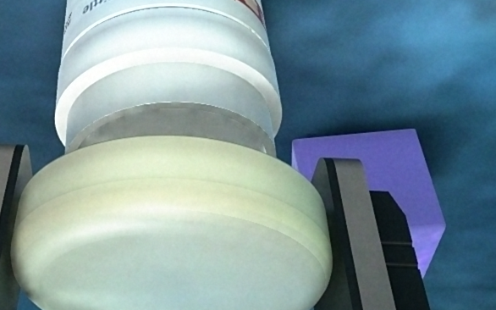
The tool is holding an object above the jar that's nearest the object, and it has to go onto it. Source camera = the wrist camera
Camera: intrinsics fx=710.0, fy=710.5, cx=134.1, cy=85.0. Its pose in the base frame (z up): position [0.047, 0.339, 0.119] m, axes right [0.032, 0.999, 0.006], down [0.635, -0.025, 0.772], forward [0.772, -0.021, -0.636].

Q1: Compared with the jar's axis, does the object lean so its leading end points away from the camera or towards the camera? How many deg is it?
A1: 1° away
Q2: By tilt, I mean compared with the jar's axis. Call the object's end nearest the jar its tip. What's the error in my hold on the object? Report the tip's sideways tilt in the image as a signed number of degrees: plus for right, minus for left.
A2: 3°
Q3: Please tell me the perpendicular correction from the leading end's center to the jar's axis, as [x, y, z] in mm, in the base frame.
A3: [9.4, 0.7, 0.0]
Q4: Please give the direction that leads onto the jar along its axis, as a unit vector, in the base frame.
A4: [0.00, 0.00, -1.00]
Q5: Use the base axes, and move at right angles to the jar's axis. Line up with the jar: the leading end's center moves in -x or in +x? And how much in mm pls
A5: 9.4 mm +x
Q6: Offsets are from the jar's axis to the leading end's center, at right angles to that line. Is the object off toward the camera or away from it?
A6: toward
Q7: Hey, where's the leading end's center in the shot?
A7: (170, 222)
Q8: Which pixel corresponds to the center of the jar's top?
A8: (169, 167)
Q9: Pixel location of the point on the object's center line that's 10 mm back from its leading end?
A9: (169, 273)
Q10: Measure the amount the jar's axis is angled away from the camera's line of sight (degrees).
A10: 57
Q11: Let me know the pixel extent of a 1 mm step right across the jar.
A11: 4.8
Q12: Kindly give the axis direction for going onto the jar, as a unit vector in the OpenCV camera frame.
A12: [-0.01, -0.77, 0.64]
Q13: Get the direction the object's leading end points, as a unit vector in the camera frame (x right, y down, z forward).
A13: [0.05, -0.76, 0.64]
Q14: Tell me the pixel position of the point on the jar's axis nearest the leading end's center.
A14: (173, 246)
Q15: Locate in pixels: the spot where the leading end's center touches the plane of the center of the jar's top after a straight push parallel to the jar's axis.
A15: (166, 141)
